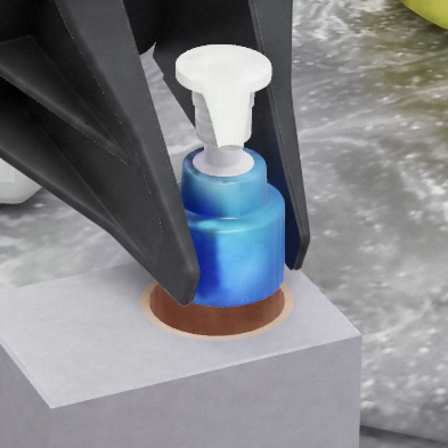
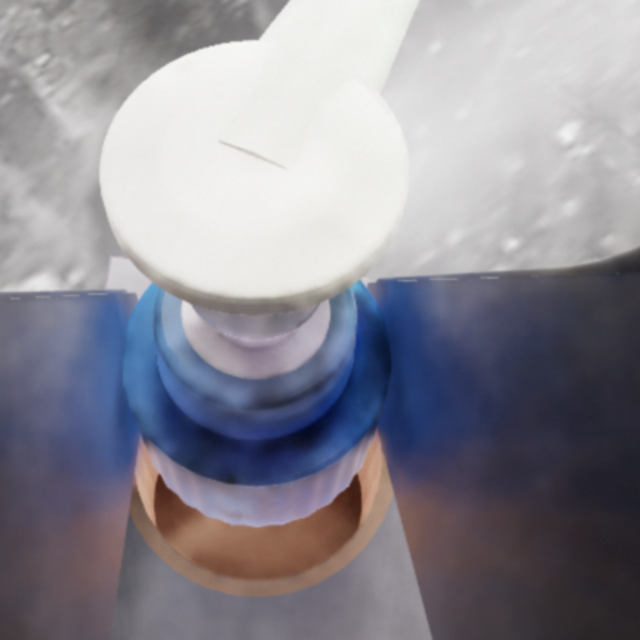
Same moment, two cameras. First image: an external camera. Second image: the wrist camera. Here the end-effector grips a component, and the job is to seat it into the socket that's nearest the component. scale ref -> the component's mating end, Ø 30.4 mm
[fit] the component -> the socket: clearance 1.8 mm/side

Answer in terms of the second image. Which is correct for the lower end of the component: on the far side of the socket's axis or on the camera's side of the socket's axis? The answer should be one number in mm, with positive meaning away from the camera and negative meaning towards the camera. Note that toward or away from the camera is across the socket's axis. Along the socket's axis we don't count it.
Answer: +2.9

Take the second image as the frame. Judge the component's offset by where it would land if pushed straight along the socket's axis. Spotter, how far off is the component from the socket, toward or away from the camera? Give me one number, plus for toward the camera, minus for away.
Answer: -2.9 mm

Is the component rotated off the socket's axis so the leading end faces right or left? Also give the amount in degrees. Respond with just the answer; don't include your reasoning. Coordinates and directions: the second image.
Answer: 0°

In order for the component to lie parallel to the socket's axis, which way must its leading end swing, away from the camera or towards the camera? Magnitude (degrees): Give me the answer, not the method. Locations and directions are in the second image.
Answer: 0°

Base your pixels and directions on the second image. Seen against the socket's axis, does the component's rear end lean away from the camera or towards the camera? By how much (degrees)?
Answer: 0°
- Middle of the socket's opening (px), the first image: (217, 300)
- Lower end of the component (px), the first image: (222, 277)
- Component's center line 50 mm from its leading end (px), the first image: (224, 95)
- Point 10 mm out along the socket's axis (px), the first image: (217, 265)
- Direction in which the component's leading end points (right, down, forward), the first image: [-0.04, 0.86, 0.51]
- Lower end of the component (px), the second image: (258, 411)
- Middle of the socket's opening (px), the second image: (257, 451)
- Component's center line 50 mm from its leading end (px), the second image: (255, 206)
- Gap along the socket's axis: 8.1 mm
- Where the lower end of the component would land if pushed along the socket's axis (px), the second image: (258, 430)
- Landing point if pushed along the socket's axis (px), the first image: (222, 305)

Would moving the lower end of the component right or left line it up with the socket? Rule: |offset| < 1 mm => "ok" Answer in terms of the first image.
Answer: Left

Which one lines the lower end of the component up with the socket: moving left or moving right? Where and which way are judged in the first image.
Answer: Left
